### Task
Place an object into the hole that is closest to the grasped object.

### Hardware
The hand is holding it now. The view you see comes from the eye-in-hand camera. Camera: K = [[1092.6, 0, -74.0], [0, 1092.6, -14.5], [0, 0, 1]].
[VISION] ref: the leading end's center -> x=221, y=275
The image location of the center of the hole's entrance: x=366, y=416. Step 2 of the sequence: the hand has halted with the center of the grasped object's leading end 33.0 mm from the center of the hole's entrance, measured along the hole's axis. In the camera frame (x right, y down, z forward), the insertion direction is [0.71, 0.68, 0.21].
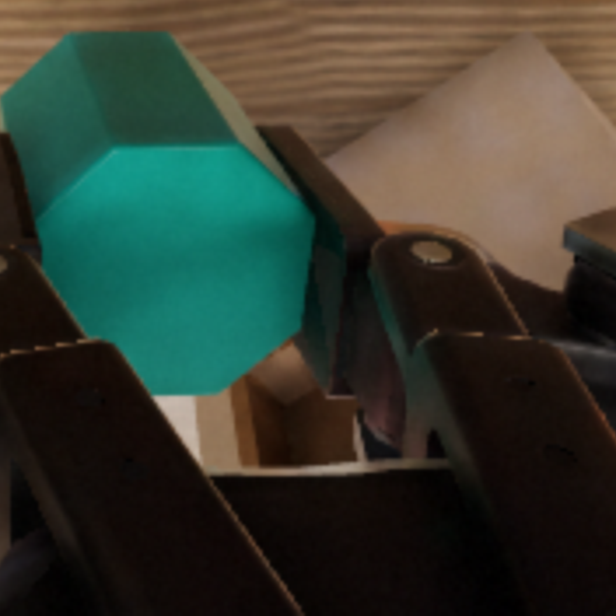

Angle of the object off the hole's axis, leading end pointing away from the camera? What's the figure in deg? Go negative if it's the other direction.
2
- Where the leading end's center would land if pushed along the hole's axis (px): x=359, y=407
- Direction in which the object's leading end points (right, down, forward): [0.71, 0.66, 0.23]
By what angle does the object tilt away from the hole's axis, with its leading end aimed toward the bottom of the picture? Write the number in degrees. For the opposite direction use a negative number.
-1
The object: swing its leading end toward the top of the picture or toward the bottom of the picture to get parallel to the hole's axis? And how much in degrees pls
Down, 1°
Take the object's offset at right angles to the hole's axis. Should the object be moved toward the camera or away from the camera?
toward the camera
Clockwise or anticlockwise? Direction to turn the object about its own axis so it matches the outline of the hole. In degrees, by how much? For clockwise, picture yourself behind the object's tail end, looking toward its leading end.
Clockwise, 11°
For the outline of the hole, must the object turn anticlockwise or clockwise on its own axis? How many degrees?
Clockwise, 11°
